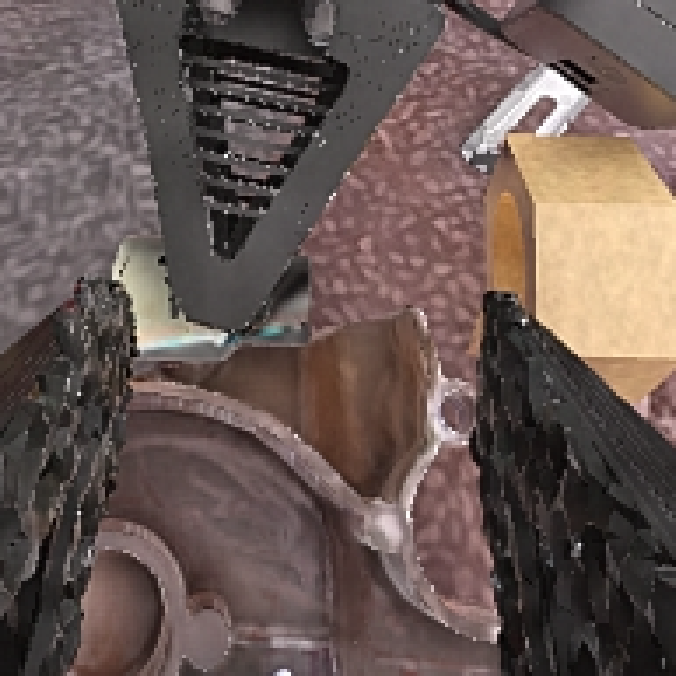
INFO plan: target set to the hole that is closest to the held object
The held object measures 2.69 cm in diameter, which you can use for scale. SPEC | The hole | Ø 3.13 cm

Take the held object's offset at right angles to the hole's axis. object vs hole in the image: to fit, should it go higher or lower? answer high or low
high
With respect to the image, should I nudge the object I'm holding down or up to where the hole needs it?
up
